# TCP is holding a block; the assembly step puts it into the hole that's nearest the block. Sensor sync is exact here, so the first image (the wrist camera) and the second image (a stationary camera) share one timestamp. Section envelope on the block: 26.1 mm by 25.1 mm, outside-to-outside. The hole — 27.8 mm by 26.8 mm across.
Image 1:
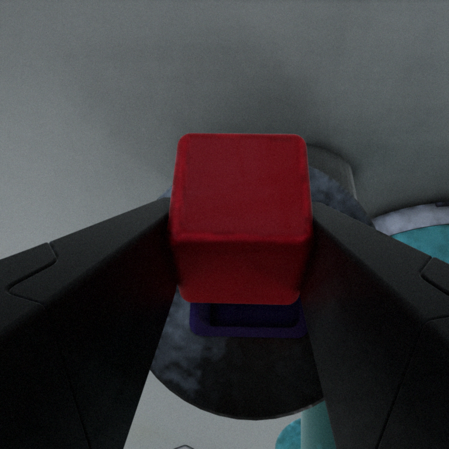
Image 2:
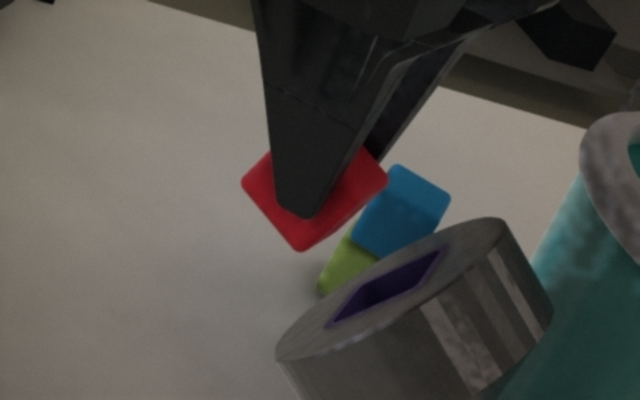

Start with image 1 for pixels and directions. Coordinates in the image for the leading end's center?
[239, 253]

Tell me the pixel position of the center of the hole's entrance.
[249, 274]

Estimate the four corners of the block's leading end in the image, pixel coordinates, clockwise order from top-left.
[190, 206], [291, 208], [296, 307], [181, 304]

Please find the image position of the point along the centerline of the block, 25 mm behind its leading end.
[240, 186]

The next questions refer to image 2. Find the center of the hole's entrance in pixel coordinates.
[387, 285]

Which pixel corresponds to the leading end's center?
[346, 218]

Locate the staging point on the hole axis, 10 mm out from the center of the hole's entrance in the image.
[368, 254]

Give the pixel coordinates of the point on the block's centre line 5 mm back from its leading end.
[334, 204]

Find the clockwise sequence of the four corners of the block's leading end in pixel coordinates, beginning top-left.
[297, 258], [361, 200], [394, 180], [333, 235]

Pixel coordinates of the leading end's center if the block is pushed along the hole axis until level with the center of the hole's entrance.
[386, 285]

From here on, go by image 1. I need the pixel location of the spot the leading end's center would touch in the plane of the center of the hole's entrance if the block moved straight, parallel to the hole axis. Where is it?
[249, 273]

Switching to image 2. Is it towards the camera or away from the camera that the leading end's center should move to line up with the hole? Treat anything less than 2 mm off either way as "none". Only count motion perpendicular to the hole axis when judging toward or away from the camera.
none

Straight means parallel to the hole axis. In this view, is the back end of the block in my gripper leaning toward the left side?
Yes

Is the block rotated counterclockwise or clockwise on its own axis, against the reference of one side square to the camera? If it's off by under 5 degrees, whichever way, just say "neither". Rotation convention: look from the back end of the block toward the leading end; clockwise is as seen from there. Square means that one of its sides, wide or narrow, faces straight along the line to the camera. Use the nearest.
clockwise

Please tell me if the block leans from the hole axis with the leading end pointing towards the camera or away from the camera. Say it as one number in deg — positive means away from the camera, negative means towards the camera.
-13

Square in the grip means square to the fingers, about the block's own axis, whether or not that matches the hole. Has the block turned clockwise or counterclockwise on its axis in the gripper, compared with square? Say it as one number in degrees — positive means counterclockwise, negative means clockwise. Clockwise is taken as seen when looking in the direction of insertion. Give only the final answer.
1
